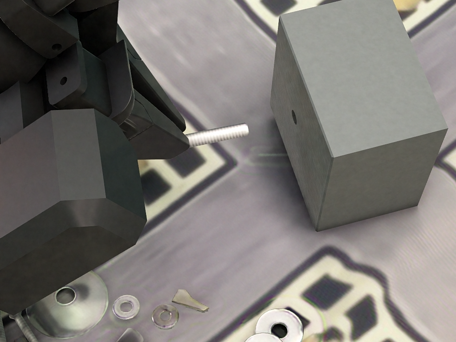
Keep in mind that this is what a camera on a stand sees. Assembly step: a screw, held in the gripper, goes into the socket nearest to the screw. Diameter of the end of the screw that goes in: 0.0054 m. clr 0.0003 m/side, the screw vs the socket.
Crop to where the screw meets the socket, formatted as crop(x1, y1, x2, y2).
crop(160, 60, 310, 210)
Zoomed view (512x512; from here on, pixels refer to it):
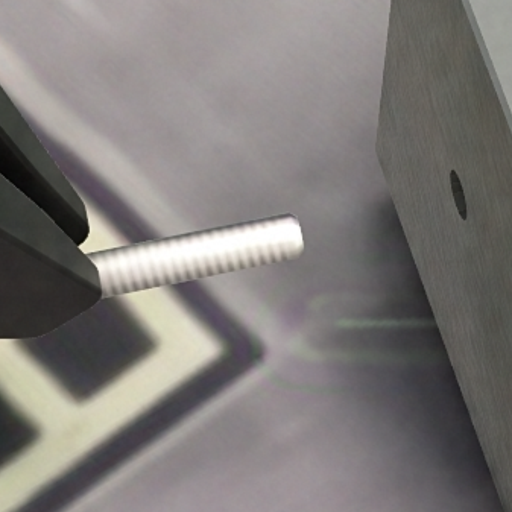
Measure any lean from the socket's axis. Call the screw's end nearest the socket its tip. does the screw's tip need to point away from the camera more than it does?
yes
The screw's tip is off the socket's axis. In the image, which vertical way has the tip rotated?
Down
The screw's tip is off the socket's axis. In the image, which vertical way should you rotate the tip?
Up
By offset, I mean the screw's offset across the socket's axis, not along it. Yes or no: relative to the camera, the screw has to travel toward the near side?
Yes
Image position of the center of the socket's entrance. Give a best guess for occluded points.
(458, 194)
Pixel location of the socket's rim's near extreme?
(463, 193)
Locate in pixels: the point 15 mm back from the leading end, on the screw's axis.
(173, 259)
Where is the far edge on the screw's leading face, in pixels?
(299, 234)
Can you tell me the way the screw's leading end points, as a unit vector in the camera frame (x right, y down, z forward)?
[0.98, -0.20, 0.02]
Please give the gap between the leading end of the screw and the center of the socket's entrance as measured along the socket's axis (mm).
18.5
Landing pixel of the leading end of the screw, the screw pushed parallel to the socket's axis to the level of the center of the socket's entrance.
(452, 195)
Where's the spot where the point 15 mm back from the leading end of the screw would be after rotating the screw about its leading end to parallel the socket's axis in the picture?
(176, 264)
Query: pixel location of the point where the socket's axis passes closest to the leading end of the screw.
(305, 233)
